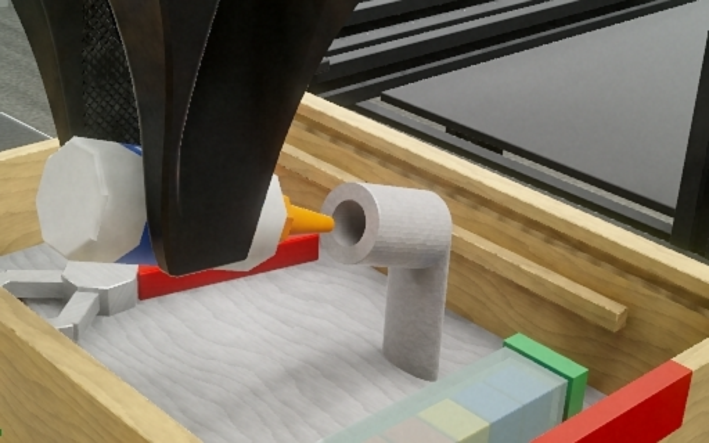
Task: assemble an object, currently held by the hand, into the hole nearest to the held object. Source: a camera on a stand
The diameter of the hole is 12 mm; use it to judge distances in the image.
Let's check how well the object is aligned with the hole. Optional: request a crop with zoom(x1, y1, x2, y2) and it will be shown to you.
zoom(230, 150, 410, 330)
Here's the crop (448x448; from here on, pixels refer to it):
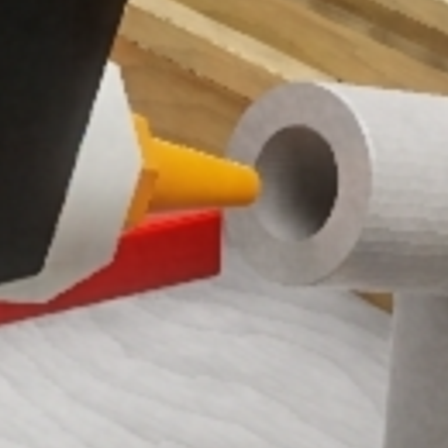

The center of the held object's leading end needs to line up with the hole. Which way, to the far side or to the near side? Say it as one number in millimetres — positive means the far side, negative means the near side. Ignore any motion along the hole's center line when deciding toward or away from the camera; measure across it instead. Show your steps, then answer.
Leading end at (247, 187), hole at (294, 183)
Gap along the axis ≈ 3.4 mm
Pushed straight in, it lands at (270, 189)
Its miss has a component of 23.8 px to the far side
Scale that way ≈ 7.2 px/mm
Offset = 23.8 / 7.2 = 3.3 mm
Final answer: -3.3

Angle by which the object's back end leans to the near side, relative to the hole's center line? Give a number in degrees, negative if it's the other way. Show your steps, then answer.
Leading end at (247, 187)
20 mm back along its center line: (103, 172)
If it were straight, that would be at (105, 176)
The difference has a component of 2.6 px to the far side
At about 7.19 px/mm, that's 2.6 / 7.19 = 0.4 mm
Its back end leans asin(0.4 / 20) = 1° that way, so its leading end points to the near side
Final answer: -1

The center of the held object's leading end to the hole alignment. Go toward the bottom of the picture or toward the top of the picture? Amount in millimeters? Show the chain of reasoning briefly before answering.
Leading end at (247, 187), hole at (294, 183)
Gap along the axis ≈ 3.4 mm
Pushed straight in, it lands at (270, 189)
Its miss has a component of 7.6 px toward the bottom of the picture
Scale that way ≈ 9.8 px/mm
Offset = 7.6 / 9.8 = 0.8 mm
Final answer: up, 0.8 mm

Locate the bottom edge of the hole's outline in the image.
(289, 242)

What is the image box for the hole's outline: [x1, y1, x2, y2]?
[251, 124, 338, 242]

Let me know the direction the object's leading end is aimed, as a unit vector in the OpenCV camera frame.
[0.68, 0.07, 0.73]

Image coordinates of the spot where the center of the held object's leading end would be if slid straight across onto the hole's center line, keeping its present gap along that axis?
(271, 181)
